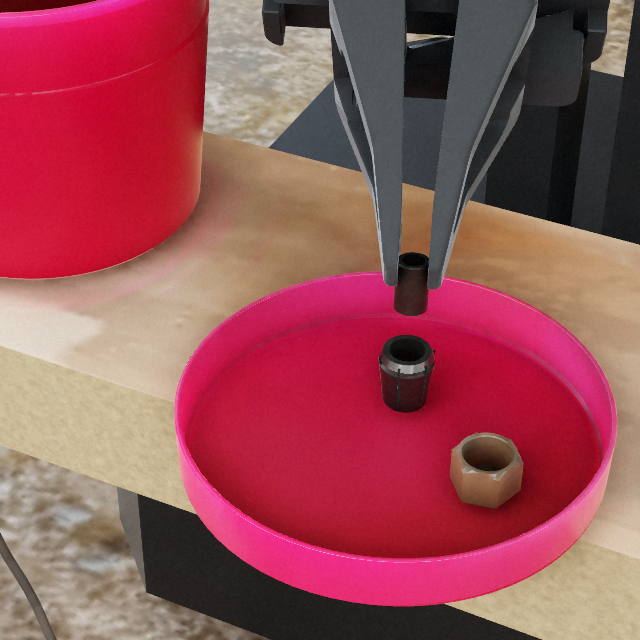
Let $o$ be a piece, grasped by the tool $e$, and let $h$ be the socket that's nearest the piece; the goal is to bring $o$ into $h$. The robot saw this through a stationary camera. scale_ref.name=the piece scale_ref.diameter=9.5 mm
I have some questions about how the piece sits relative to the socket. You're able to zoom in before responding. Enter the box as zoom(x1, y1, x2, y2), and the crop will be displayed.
zoom(330, 230, 480, 380)
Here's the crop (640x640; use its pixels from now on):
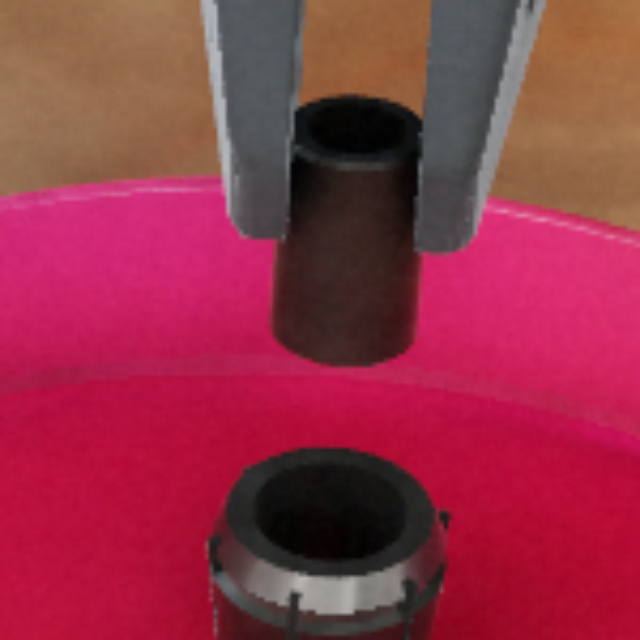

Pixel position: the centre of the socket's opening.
[330, 511]

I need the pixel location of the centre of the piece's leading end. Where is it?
[343, 332]

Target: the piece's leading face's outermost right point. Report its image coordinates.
[417, 337]

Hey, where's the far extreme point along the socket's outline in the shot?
[332, 462]

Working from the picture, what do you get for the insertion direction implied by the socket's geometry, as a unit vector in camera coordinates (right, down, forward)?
[-0.01, 0.79, 0.62]

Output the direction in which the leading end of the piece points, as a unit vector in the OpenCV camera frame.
[-0.03, 0.85, 0.52]

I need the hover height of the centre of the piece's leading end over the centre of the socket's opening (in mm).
13.5

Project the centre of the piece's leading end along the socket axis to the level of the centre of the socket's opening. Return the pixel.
[334, 495]

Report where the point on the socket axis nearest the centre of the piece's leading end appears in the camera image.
[338, 348]

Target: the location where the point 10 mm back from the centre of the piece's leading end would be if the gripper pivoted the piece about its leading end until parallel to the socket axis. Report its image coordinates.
[349, 207]

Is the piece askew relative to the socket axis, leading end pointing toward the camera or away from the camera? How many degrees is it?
7° toward

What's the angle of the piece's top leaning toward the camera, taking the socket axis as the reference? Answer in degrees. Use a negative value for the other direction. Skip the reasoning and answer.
-7

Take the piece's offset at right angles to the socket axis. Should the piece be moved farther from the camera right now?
No

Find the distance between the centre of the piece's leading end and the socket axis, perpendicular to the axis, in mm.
1.7
